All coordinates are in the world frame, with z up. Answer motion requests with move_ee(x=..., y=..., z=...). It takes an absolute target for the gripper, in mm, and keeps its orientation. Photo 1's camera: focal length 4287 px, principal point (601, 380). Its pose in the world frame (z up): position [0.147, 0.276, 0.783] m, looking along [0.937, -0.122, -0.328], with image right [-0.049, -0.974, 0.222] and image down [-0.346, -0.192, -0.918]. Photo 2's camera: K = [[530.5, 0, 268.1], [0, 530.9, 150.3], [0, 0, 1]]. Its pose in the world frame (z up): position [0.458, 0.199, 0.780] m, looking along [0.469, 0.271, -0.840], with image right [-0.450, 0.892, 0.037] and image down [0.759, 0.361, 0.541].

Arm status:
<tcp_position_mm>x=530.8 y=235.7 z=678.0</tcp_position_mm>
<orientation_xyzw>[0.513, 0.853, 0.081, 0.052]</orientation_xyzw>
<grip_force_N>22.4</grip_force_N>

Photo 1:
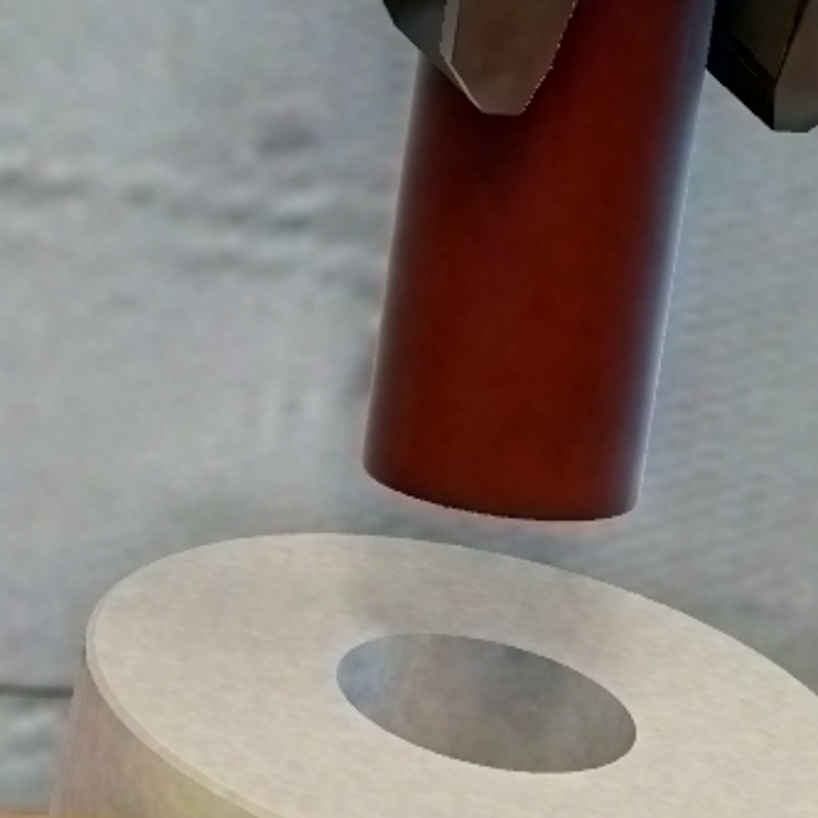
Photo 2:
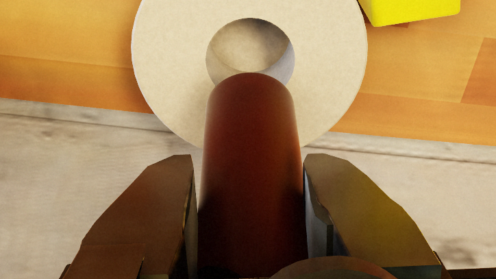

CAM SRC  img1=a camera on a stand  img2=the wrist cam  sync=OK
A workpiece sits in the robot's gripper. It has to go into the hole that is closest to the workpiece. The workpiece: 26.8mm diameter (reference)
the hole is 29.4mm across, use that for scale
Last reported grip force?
22.4 N
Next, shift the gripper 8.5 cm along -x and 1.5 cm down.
move_ee(x=445.8, y=235.7, z=663.0)
